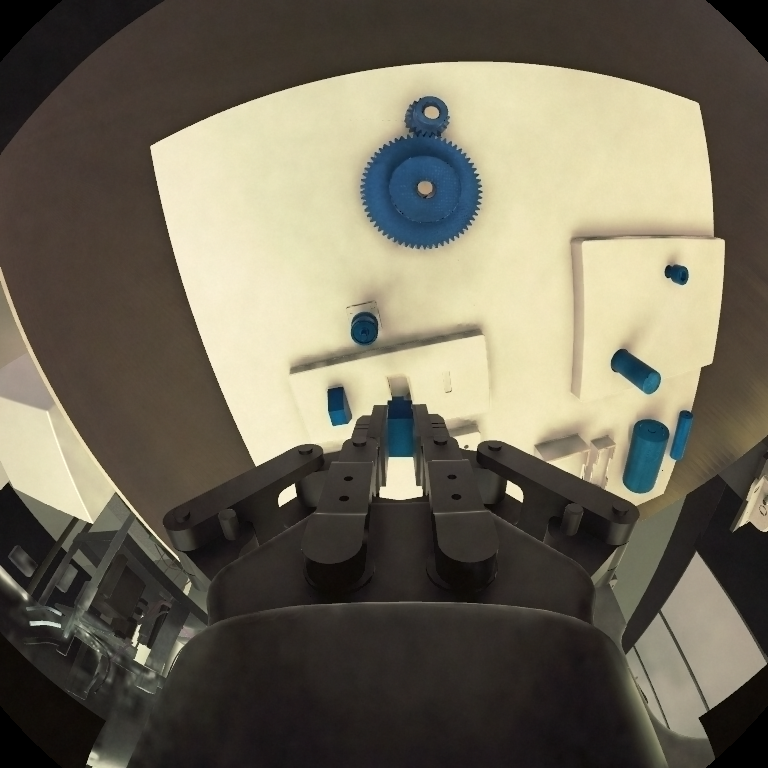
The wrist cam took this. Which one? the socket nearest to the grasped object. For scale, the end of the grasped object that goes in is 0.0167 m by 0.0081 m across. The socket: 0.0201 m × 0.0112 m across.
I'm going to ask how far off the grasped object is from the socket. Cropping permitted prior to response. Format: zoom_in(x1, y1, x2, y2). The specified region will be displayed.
zoom_in(340, 350, 460, 470)
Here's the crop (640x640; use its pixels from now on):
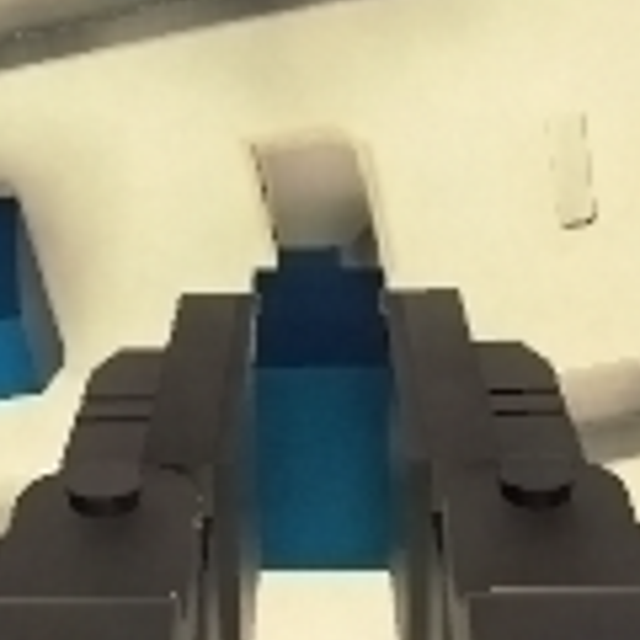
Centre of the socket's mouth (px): (321, 217)
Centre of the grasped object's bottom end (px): (320, 323)
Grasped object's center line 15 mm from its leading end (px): (322, 406)
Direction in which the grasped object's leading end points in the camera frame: [0.03, -0.42, 0.91]
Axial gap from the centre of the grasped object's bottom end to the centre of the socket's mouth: 27.2 mm
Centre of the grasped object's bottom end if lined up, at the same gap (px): (344, 345)
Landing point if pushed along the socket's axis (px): (299, 197)
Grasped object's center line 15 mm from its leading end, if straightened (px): (334, 408)
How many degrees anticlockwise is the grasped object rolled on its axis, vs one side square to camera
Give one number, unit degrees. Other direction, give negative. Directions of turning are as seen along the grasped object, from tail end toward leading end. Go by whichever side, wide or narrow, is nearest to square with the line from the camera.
0
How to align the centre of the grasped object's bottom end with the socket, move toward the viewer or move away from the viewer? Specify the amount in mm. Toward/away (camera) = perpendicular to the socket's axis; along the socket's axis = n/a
2.8 mm away
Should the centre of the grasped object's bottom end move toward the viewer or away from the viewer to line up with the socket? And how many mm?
2.8 mm away
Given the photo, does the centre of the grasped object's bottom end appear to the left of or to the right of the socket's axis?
Left
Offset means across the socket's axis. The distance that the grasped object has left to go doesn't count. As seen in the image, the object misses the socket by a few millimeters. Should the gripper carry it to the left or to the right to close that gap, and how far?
To the right, 1.9 mm
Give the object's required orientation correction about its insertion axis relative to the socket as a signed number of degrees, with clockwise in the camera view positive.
-10°
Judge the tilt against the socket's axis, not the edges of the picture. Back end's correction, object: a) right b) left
a
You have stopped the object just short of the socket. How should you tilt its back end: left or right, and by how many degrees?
Right, 4°
